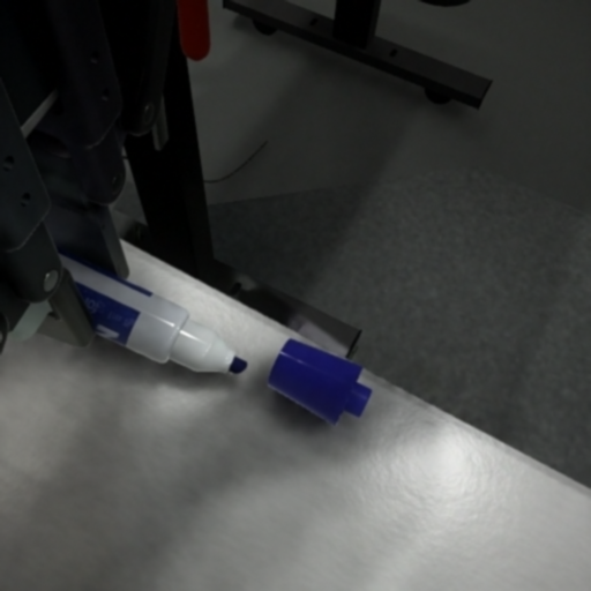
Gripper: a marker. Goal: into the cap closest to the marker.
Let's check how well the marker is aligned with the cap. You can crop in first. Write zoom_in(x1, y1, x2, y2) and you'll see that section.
zoom_in(150, 290, 320, 460)
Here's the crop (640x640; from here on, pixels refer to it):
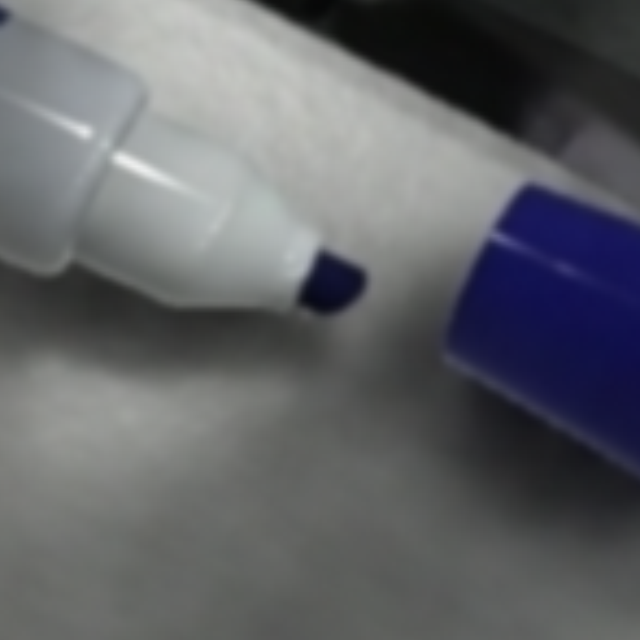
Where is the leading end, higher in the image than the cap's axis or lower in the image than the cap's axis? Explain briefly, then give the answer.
Leading end at (362, 293), cap at (487, 269)
Gap along the axis ≈ 7.8 mm
Pushed straight in, it lands at (450, 337)
Its miss has a component of 77.2 px toward the bottom of the picture
Scale that way ≈ 12.84 px/mm
Offset = 77.2 / 12.84 = 6.0 mm
Answer: lower
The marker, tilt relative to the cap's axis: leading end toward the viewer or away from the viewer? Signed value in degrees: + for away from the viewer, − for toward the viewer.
16
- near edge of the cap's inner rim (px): (475, 262)
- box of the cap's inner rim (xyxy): [447, 192, 526, 346]
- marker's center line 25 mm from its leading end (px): (70, 156)
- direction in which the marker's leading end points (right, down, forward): [0.89, 0.44, 0.10]
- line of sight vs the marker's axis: 85 deg
